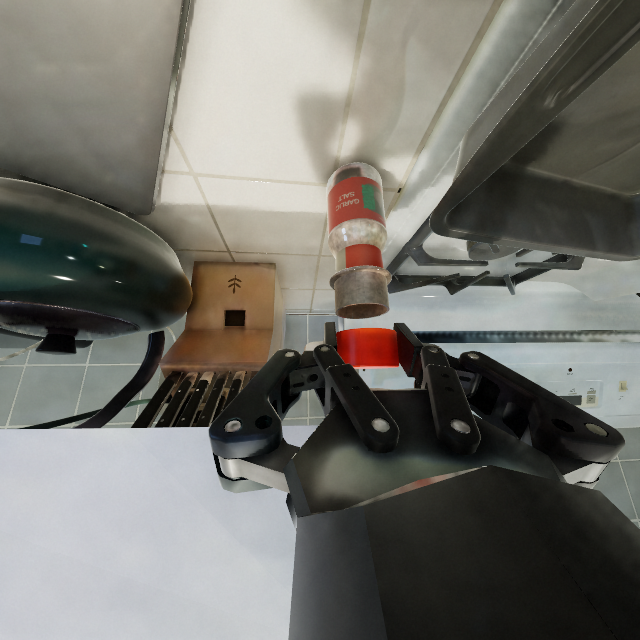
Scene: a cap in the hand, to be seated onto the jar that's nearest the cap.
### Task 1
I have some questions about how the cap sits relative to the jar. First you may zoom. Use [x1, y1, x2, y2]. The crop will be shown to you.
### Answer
[300, 280, 410, 390]
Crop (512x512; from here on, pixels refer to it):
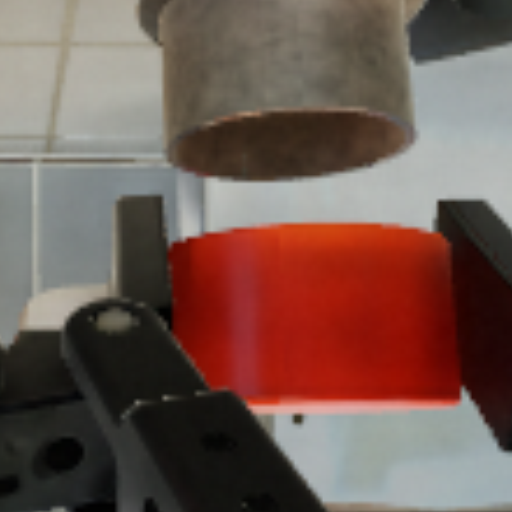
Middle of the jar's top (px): [288, 148]
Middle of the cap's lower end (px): [300, 249]
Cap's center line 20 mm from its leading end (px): [307, 384]
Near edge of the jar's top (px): [285, 106]
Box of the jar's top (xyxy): [164, 106, 416, 182]
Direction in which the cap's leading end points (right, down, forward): [-0.01, -0.97, 0.24]
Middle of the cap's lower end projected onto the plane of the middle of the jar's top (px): [294, 154]
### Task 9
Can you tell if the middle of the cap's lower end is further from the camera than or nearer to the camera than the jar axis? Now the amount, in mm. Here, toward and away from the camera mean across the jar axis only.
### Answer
Can't tell exactly from this view: somewhere between 4.0 mm nearer and 7.0 mm further. I'd look again from closer, or from another side.
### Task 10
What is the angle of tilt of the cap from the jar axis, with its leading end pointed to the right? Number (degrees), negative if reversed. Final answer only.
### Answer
+1
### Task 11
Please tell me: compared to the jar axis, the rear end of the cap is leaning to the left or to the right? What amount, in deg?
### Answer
Left, 1°
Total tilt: 2°
